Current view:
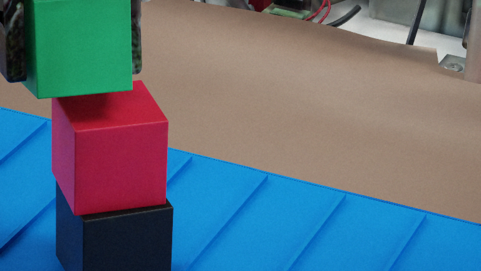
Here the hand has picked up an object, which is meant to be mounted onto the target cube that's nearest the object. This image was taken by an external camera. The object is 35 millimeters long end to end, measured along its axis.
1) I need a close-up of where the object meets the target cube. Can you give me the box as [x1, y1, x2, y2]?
[0, 0, 240, 240]
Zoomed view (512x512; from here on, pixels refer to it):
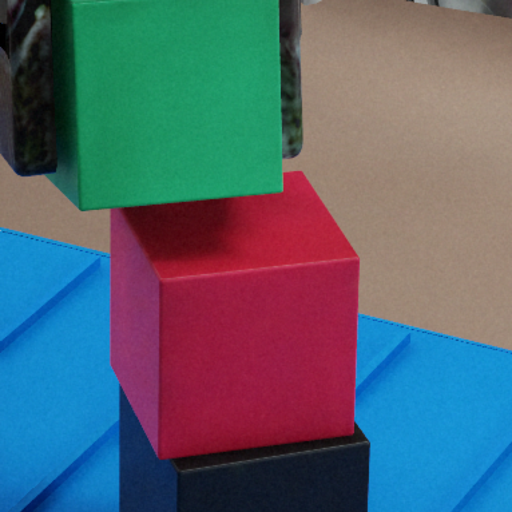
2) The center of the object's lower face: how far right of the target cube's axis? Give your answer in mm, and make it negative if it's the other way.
-13
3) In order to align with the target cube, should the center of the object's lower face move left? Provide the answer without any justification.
no
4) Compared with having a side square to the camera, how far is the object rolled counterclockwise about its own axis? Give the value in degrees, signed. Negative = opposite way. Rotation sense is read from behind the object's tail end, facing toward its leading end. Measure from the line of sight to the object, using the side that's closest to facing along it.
+14
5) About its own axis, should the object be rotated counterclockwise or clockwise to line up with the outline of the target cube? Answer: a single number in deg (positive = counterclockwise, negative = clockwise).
0
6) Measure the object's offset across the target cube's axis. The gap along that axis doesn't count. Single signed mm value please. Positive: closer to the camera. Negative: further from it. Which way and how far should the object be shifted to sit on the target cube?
-1
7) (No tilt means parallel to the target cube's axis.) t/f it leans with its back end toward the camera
false
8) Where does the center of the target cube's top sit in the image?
[233, 222]
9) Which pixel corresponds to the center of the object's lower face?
[156, 178]
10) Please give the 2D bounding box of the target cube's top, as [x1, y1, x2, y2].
[108, 168, 362, 280]
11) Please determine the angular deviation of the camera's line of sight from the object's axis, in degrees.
76°
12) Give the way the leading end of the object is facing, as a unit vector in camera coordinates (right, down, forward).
[0.01, 0.96, 0.27]
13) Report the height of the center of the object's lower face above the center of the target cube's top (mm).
9 mm
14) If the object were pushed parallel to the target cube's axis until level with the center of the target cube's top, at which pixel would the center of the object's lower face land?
[155, 224]
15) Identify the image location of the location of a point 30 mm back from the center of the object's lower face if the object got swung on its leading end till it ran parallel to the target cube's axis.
[157, 18]
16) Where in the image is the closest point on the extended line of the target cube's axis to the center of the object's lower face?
[234, 177]
